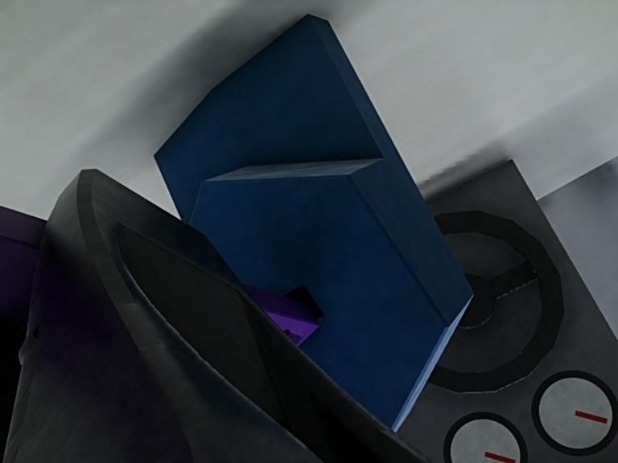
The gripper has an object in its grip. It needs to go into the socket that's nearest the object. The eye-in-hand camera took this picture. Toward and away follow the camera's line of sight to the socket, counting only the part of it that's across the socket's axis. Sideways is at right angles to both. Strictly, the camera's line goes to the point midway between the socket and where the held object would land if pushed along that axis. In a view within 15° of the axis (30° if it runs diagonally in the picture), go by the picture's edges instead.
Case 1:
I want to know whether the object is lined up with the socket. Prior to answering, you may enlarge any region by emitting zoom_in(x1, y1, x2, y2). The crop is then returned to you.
zoom_in(220, 250, 380, 410)
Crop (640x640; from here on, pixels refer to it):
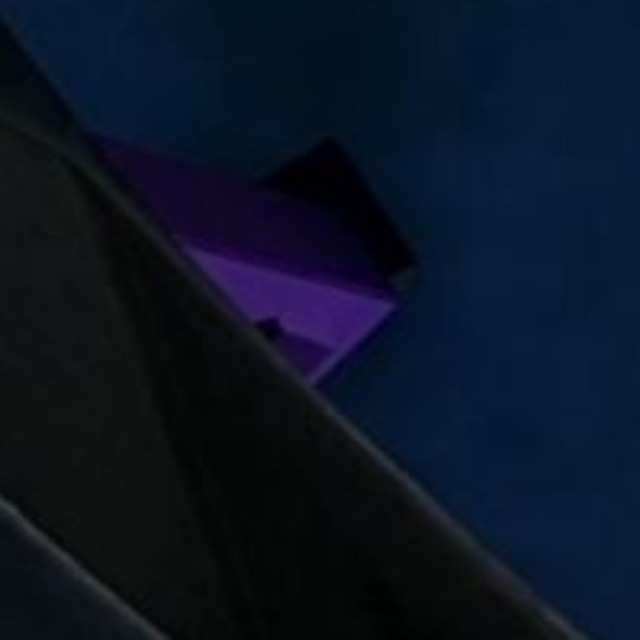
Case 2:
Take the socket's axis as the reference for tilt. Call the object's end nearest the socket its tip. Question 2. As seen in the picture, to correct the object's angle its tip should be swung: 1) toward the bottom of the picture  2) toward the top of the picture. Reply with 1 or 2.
2
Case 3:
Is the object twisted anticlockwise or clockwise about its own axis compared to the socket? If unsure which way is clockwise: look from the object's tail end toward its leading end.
Anticlockwise
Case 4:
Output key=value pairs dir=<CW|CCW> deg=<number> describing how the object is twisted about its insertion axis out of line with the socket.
dir=CCW deg=15
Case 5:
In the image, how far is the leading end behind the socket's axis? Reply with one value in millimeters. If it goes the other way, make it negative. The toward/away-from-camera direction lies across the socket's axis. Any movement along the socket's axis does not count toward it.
-0.5
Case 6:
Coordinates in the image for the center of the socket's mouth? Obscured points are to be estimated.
(277, 270)
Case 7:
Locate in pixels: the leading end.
(282, 337)
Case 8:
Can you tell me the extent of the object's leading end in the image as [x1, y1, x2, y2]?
[166, 206, 404, 469]
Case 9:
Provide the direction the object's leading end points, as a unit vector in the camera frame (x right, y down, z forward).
[0.50, 0.25, 0.83]
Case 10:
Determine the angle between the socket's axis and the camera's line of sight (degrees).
37°
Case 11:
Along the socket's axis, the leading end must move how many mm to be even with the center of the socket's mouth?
3.6 mm
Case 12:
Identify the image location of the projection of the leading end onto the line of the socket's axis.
(241, 298)
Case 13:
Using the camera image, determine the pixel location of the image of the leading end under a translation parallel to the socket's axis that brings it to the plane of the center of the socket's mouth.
(318, 309)
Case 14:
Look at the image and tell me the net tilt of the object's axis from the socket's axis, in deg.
29°
